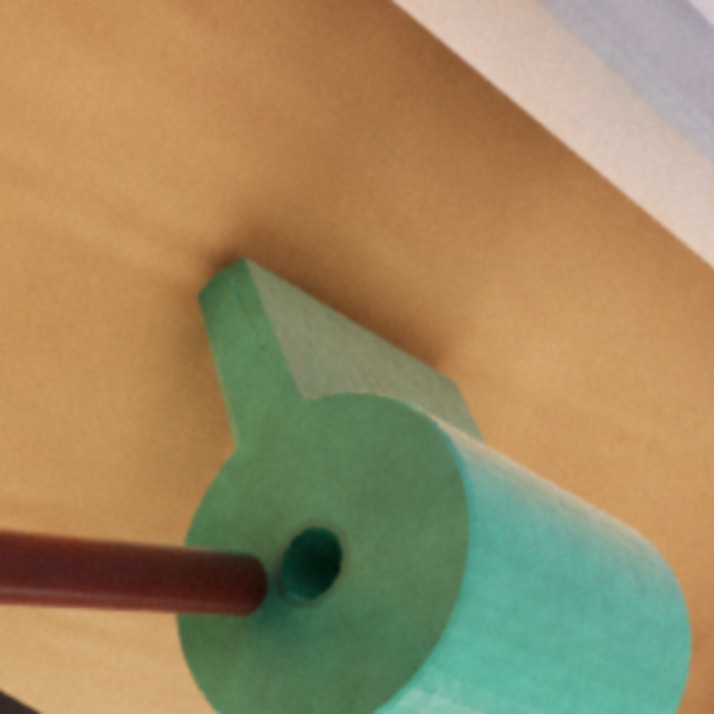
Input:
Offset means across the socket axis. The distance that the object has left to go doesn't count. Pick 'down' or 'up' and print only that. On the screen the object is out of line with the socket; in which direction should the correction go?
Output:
up
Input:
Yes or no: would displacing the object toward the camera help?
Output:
Yes
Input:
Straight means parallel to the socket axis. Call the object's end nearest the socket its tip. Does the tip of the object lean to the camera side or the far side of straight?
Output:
It leans to the far side, by 6°.
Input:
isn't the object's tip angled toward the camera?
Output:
no
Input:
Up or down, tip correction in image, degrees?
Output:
Down 11°
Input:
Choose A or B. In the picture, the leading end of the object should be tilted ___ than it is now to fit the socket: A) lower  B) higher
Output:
A
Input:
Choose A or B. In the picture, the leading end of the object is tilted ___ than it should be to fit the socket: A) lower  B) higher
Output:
B
